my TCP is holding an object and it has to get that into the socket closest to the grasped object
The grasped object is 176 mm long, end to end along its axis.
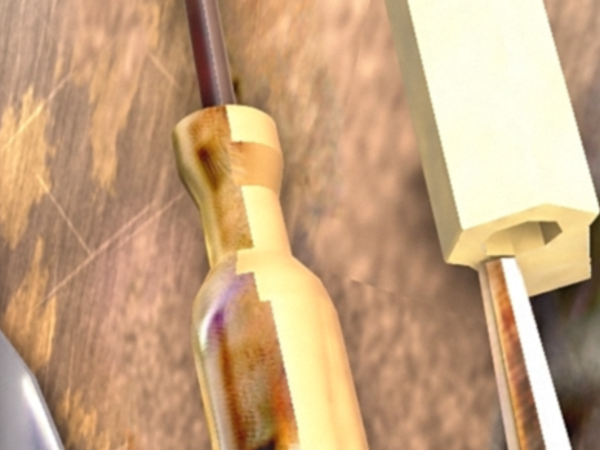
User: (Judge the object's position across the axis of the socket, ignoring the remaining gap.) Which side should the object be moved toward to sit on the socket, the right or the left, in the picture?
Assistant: right
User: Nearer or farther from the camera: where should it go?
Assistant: nearer
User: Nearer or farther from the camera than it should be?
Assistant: farther
